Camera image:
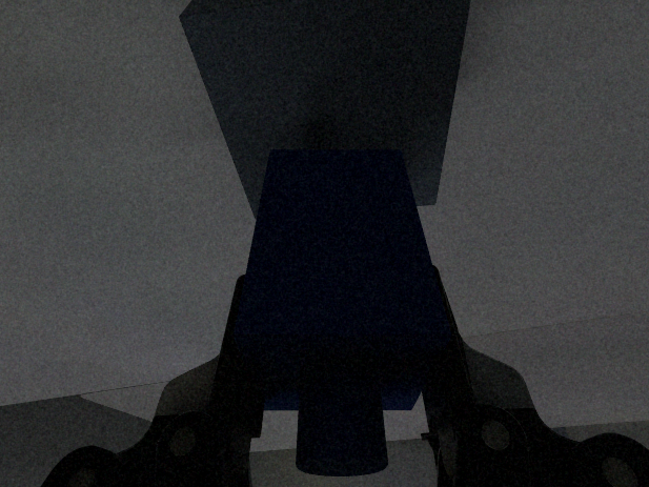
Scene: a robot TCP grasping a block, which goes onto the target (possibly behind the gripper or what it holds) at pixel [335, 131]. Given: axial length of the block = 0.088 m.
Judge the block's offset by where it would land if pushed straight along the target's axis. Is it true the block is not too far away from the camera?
No
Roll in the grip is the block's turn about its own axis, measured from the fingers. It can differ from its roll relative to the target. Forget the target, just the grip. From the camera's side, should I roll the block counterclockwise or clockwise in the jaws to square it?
counterclockwise
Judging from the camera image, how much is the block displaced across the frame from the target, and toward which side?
1.0 mm toward the left
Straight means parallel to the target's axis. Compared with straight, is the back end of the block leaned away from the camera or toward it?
Toward the camera
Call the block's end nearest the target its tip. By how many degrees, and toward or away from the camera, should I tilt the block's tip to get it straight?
3 degrees, toward the camera.
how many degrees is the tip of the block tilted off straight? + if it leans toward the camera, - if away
-3°
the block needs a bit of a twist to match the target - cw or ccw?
ccw
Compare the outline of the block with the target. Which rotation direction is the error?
Clockwise
